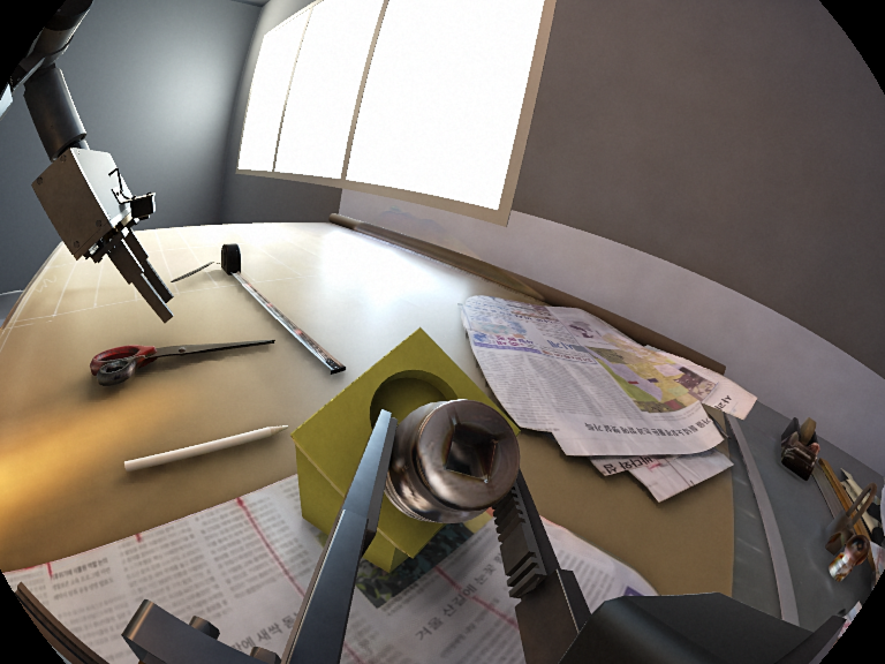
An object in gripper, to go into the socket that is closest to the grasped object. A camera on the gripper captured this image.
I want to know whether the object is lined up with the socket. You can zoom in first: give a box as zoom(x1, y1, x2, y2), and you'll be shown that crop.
zoom(200, 294, 570, 664)
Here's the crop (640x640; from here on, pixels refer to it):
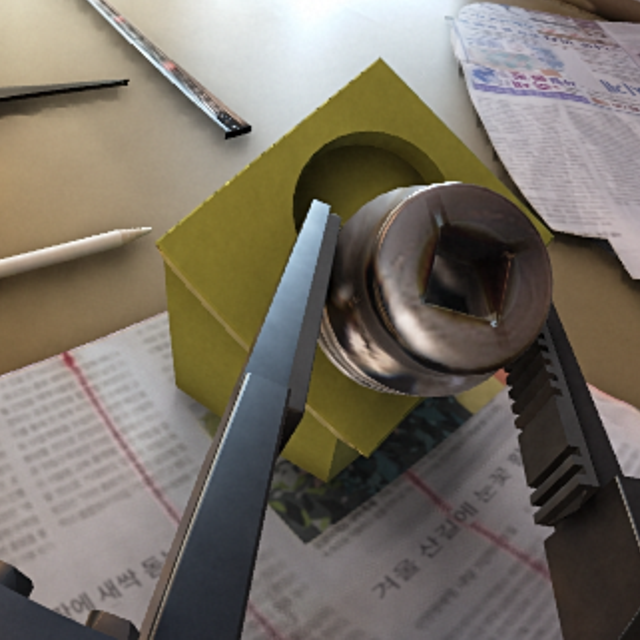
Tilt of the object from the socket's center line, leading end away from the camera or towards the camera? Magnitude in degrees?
towards, 1°
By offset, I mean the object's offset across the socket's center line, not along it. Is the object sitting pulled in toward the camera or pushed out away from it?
Pulled in toward the camera, 12.0 mm.
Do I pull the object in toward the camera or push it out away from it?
Push it out away from the camera, 12.0 mm.
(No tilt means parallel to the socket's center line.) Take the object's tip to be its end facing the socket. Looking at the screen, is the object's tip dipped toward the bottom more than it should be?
Yes
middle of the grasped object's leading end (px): (400,301)
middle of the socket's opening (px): (376,210)
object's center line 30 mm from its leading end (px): (451,282)
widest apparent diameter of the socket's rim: 168 px
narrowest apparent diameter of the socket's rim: 156 px
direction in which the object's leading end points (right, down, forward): [-0.34, 0.46, 0.82]
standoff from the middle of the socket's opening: 18.8 mm
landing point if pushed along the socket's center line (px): (377,306)
